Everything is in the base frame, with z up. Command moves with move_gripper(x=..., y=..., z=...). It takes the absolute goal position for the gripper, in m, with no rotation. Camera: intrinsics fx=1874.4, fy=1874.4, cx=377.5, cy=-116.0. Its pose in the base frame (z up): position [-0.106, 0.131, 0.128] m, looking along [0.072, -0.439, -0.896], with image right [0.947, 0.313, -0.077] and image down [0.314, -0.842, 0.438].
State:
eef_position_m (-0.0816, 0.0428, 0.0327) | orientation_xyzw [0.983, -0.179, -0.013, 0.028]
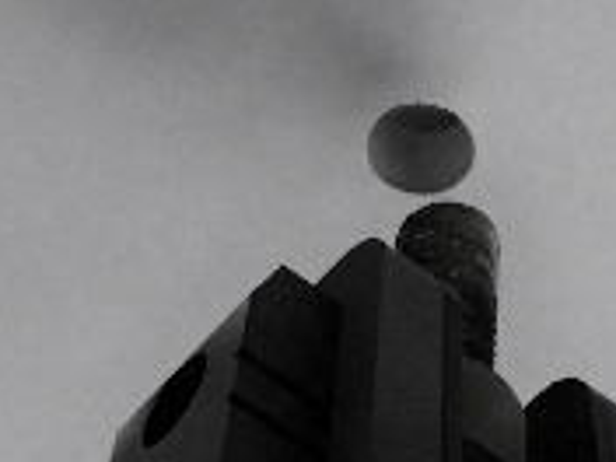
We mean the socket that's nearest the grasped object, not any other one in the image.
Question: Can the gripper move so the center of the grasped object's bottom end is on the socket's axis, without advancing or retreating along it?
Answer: move_gripper(x=-0.0848, y=0.0435, z=0.0327)

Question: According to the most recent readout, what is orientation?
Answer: [0.983, -0.179, -0.013, 0.028]
